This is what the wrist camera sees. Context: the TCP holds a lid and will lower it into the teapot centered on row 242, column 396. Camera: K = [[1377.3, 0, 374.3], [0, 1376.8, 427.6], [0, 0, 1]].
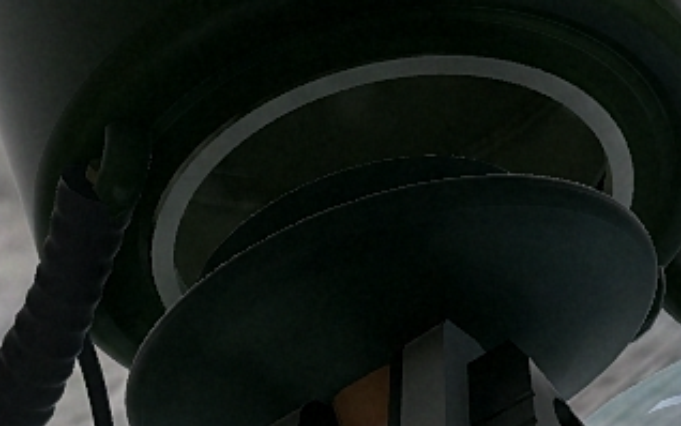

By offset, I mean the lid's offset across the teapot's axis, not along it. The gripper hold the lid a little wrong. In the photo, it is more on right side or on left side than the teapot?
Left side

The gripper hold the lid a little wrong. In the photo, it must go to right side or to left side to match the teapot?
Right side

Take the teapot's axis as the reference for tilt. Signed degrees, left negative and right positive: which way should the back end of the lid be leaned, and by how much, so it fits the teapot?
-5°

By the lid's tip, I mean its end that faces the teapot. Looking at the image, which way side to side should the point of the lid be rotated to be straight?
Right

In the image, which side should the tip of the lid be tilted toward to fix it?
Right

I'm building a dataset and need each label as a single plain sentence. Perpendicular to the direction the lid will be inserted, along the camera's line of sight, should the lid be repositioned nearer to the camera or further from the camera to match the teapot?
It should be repositioned further from the camera.

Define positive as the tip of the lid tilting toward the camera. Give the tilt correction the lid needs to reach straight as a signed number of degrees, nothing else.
-6

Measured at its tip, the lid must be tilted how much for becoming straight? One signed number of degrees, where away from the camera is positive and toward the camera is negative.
+6°
